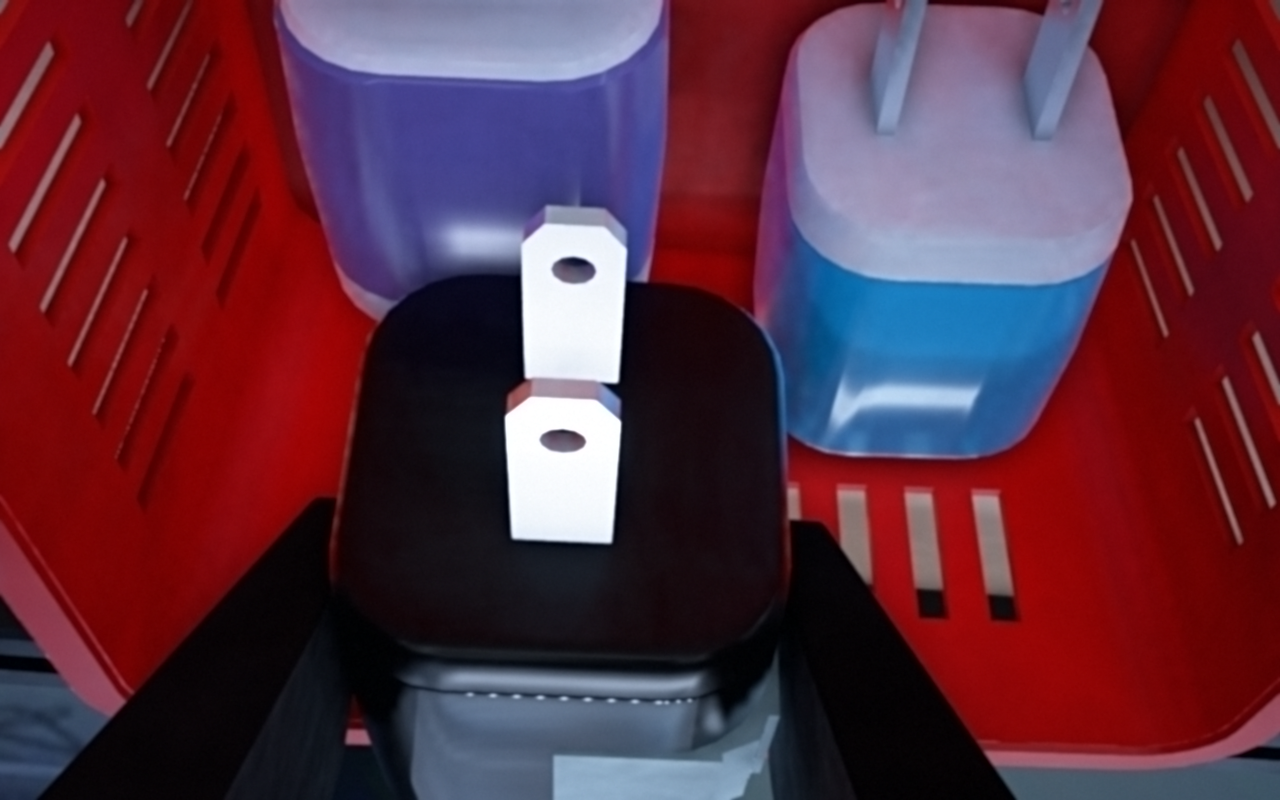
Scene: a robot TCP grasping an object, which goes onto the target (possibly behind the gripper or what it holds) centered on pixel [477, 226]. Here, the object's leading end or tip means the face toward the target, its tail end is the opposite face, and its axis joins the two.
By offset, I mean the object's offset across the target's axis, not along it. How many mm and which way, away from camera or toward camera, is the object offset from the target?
19 mm away from the camera.
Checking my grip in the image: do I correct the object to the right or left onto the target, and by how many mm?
Left, 9 mm
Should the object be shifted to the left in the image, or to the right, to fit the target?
It should be shifted to the left.
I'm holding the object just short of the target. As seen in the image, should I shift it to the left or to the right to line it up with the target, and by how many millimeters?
To the left, 9 mm
